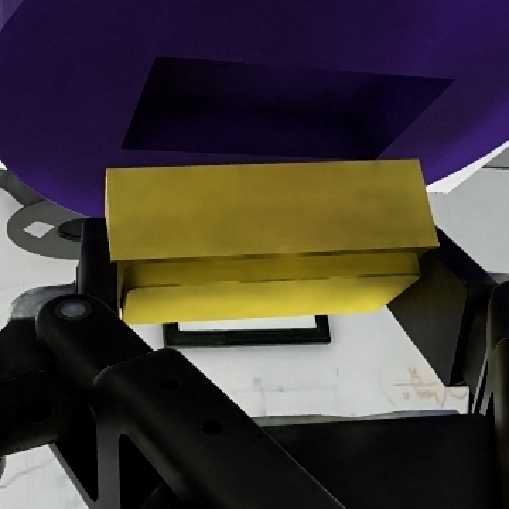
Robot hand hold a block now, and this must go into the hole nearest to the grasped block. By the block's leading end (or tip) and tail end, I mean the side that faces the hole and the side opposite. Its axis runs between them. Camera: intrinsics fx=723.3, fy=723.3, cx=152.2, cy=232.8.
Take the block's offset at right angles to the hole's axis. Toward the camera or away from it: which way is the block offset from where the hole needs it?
Away
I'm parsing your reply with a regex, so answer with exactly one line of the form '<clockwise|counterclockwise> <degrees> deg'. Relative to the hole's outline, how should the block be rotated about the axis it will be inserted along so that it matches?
clockwise 9.6 deg
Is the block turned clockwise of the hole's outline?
No.
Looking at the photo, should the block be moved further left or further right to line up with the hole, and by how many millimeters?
Further right, 10 mm
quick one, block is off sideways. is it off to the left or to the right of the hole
to the left
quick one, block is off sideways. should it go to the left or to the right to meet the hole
to the right
